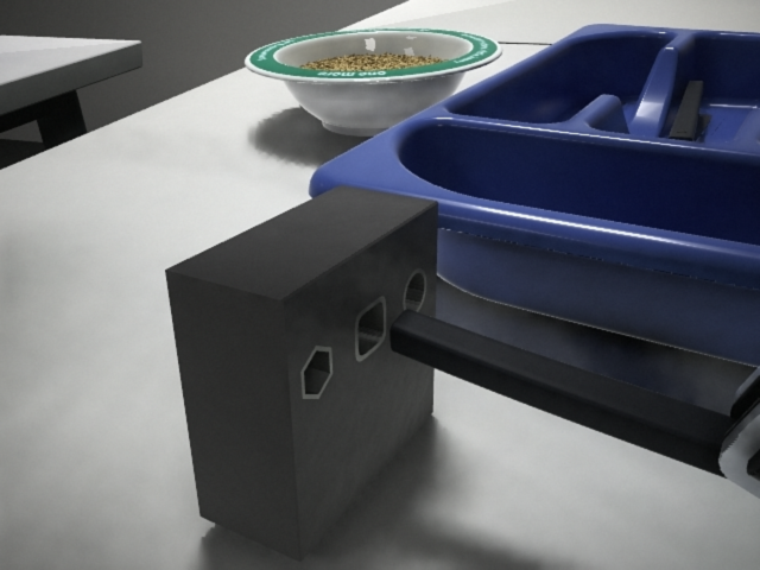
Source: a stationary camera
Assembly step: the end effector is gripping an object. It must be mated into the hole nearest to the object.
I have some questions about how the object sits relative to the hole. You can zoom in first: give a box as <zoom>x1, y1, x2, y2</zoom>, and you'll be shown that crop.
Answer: <zoom>300, 210, 480, 390</zoom>
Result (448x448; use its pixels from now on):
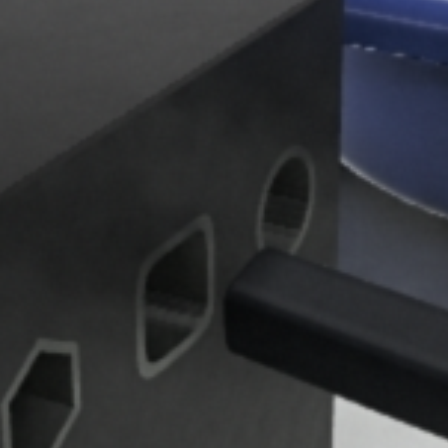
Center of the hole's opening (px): (176, 296)
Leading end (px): (243, 297)
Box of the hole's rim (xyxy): [142, 221, 208, 373]
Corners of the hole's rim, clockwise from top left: (142, 271), (207, 221), (208, 320), (145, 373)
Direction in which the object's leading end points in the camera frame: [-0.87, -0.27, 0.41]
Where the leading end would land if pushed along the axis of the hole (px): (210, 289)
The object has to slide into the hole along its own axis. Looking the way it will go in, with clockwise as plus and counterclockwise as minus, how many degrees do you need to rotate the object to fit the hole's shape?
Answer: +9°
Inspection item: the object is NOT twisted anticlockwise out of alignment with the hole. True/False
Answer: False
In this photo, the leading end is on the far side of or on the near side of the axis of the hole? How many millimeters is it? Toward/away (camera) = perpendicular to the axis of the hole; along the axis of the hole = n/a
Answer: 7 mm to the far side
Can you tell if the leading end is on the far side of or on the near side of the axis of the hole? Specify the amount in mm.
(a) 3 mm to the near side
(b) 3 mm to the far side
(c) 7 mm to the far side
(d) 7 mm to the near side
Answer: c
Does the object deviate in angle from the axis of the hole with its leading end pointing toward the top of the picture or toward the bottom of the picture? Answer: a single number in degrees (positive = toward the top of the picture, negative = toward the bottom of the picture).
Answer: 4
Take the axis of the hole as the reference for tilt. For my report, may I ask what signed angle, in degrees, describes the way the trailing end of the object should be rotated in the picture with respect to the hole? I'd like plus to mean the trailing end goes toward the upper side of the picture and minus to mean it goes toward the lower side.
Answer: +4°
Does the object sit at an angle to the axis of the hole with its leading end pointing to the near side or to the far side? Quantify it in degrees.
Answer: 3° to the near side
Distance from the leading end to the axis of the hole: 7 mm
